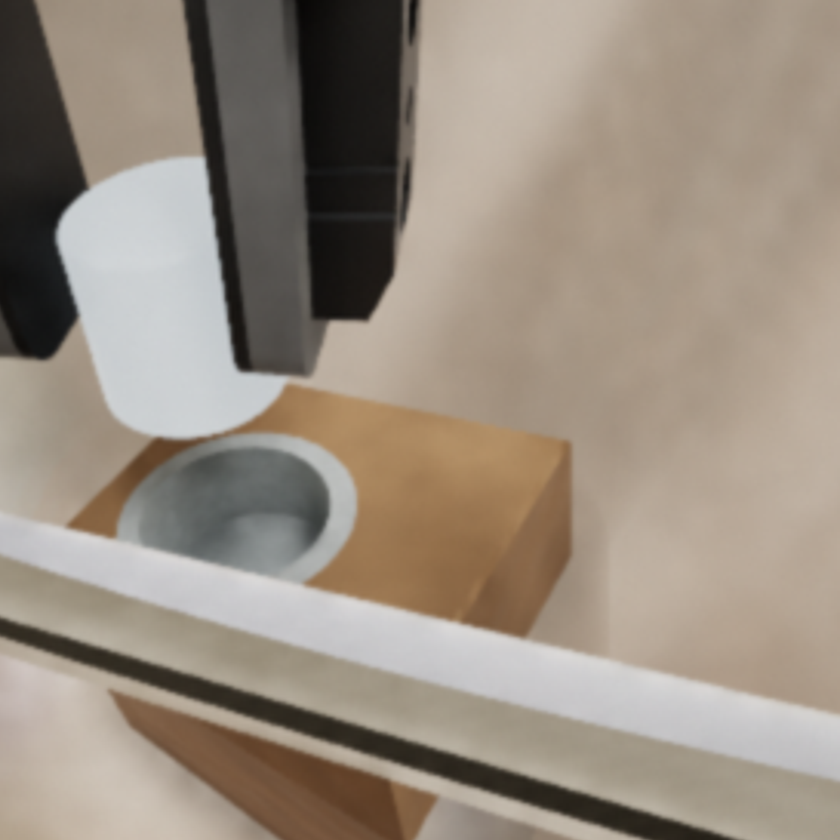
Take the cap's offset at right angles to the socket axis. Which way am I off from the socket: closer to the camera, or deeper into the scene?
Deeper into the scene.
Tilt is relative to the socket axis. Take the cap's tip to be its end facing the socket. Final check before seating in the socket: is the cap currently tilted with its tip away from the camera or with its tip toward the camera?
It is tilted with its tip 7° away from the camera.
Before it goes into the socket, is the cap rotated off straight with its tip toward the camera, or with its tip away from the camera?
It's rotated with its tip away from the camera.
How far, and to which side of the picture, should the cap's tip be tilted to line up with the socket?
5° to the right
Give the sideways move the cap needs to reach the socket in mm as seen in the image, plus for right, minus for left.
-1.1 mm
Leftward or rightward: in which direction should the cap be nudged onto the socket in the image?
Leftward
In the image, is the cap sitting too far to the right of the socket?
Yes
